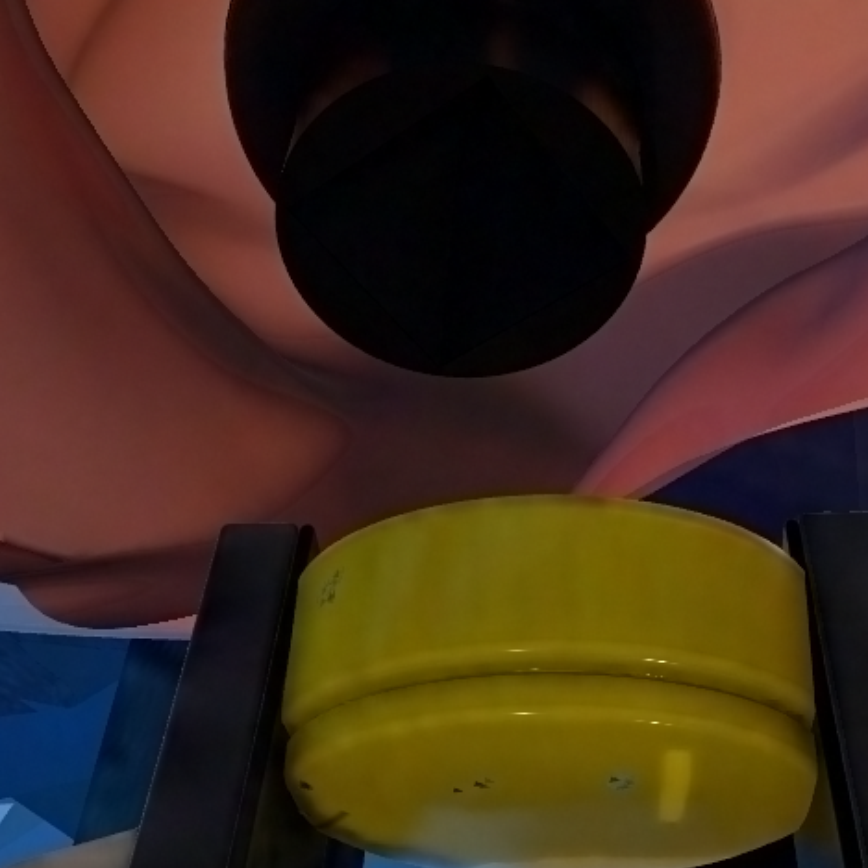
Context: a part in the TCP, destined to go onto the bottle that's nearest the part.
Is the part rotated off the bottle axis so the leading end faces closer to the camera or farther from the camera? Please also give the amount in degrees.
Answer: Closer, 18°
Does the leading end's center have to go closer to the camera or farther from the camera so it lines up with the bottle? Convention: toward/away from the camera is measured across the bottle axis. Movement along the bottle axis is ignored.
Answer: Closer
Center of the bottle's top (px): (461, 233)
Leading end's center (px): (552, 617)
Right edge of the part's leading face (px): (809, 622)
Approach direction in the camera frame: [0.01, -0.62, 0.78]
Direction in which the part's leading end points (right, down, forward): [0.01, -0.83, 0.56]
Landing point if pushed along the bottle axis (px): (549, 397)
